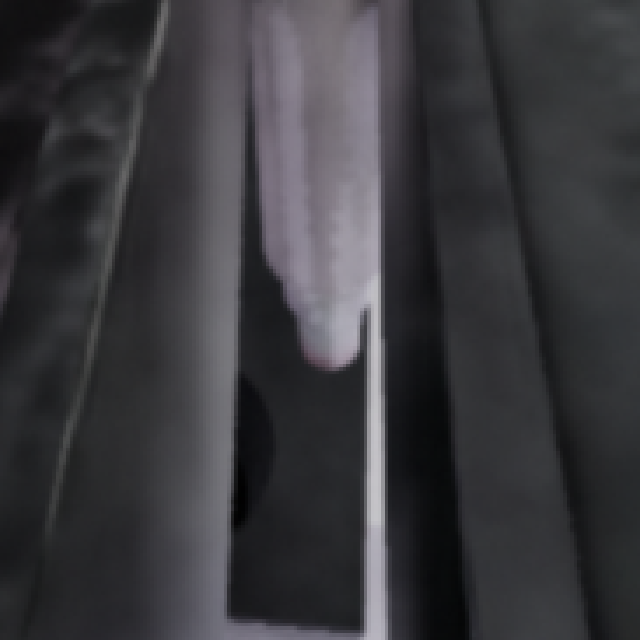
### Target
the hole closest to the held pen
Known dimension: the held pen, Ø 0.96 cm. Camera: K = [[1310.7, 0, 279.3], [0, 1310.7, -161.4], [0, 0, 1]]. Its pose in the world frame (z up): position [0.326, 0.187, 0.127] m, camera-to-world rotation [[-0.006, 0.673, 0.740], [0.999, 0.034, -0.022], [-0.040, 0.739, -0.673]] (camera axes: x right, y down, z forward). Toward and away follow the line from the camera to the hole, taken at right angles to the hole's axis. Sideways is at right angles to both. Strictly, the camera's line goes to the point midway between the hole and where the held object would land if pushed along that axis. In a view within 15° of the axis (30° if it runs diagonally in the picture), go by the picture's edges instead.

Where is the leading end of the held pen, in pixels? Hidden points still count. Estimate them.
(329, 353)
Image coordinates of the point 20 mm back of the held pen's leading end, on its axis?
(324, 175)
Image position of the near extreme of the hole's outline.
(140, 533)
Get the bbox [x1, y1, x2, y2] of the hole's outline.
[92, 351, 275, 544]
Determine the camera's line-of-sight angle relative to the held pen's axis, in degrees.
37
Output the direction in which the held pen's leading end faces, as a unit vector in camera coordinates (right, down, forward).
[0.04, 0.85, 0.52]
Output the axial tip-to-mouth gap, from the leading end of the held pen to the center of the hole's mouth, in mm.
11
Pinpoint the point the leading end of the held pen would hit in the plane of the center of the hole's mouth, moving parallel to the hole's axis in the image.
(303, 401)
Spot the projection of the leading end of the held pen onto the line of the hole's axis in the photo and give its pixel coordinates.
(202, 396)
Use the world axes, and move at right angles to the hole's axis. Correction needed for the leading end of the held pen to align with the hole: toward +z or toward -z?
+z
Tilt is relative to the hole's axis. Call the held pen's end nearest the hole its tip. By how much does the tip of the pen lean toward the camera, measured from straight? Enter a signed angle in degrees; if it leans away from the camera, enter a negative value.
11°
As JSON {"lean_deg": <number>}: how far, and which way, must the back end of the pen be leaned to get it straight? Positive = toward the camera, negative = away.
{"lean_deg": 11}
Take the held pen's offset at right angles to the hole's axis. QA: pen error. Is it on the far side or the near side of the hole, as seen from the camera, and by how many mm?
Far side, 8 mm
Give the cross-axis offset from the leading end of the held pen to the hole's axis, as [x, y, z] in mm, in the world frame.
[-1.7, -9.9, 4.5]
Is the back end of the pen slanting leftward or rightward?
It slants leftward.
